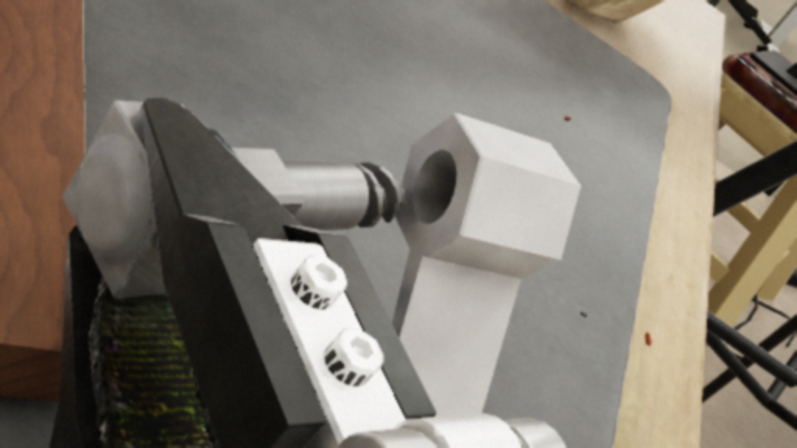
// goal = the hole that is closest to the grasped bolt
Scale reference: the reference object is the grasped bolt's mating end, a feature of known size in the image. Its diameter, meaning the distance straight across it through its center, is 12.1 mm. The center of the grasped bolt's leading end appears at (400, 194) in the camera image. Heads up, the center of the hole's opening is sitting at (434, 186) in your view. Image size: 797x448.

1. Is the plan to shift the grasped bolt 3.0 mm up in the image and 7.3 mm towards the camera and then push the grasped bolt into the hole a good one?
Not yet. Swing the grasped bolt's rear end 10° up in the image and 21° away from the camera, pivoting on its leading end. Then make that move, and guide it straight in.
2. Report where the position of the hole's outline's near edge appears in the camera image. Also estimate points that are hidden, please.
(454, 191)
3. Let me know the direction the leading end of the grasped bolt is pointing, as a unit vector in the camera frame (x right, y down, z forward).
[0.65, -0.04, 0.76]
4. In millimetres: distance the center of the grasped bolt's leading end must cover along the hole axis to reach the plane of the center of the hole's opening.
2.2 mm
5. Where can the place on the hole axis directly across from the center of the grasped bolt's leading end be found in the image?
(424, 184)
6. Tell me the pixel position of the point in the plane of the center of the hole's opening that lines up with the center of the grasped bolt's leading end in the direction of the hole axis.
(410, 197)
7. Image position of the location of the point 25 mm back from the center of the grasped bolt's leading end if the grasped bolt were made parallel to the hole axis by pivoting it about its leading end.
(281, 163)
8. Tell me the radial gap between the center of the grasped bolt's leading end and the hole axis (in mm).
7.9
